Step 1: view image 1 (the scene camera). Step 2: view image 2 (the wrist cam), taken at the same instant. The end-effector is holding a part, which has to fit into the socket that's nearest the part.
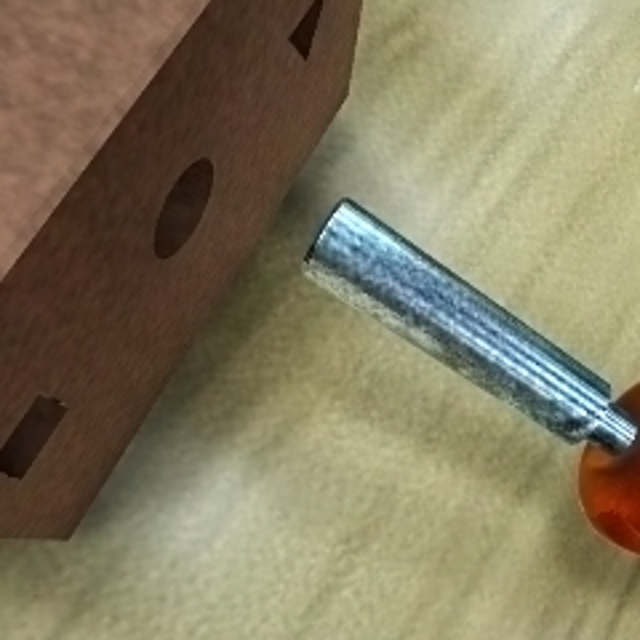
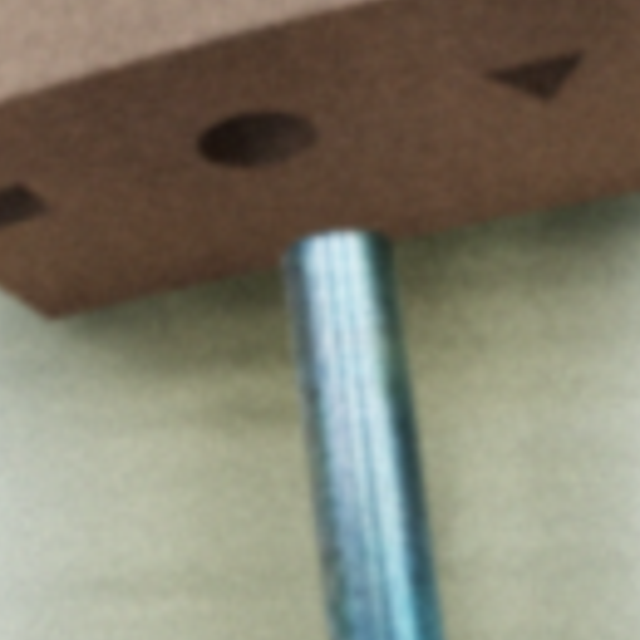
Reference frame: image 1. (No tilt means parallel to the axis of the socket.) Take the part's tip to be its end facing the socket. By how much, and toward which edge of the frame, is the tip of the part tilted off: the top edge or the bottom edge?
3° toward the top edge
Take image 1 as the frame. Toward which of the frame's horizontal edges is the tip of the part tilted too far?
Toward the top edge
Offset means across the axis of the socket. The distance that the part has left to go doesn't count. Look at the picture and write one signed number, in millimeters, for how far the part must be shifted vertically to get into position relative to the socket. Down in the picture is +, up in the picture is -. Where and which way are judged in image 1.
+5.2 mm
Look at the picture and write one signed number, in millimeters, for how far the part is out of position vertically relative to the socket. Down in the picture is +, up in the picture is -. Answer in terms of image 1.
-5.2 mm
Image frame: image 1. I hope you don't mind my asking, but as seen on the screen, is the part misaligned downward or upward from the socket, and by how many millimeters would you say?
Upward, 5.2 mm
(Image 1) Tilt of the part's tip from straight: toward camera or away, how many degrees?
Toward, 5°
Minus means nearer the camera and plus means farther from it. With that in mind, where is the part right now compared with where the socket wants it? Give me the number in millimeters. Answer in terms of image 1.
+3.6 mm
